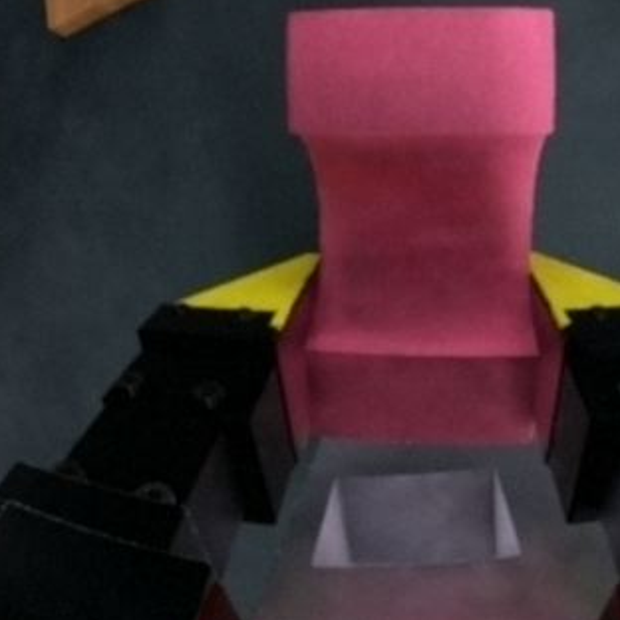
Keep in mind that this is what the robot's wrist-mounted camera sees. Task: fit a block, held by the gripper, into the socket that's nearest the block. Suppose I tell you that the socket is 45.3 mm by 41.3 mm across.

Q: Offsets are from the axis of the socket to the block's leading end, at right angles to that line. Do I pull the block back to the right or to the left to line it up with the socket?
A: left
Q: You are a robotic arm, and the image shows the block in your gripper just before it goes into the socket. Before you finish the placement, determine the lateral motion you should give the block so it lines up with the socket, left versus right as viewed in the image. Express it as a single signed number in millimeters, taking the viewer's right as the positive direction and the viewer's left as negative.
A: -4.7 mm
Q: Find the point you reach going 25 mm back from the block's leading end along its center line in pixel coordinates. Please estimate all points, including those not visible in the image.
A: [424, 287]
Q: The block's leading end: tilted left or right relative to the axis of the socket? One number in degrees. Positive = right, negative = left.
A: -4
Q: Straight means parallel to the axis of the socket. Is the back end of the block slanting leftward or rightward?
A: It slants rightward.
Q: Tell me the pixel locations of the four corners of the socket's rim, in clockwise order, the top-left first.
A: [335, 477], [494, 467], [521, 554], [310, 566]
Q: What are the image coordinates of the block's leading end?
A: [424, 391]
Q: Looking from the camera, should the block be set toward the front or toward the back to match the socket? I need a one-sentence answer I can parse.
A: It should be set toward the back.
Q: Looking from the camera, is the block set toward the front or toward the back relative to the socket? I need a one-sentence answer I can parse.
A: It is set toward the front.
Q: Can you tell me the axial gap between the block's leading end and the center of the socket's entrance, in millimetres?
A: 35.8
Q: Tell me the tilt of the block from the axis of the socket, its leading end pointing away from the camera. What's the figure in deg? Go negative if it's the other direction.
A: 11
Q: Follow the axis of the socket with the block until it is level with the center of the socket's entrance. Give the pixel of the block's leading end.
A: [435, 519]
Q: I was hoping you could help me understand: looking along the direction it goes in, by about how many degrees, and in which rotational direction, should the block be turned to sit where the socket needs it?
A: 4° counterclockwise
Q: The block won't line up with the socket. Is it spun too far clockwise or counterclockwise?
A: It's spun 4° too far clockwise.
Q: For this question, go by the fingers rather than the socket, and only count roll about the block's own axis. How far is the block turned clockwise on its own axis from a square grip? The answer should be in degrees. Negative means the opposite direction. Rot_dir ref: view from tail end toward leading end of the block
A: 3
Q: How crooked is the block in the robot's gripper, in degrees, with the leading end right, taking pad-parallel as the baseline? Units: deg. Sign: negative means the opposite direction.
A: 0
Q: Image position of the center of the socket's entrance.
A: [415, 514]
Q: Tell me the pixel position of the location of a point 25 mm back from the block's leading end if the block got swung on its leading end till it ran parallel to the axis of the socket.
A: [416, 281]
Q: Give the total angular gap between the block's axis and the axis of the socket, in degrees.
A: 11
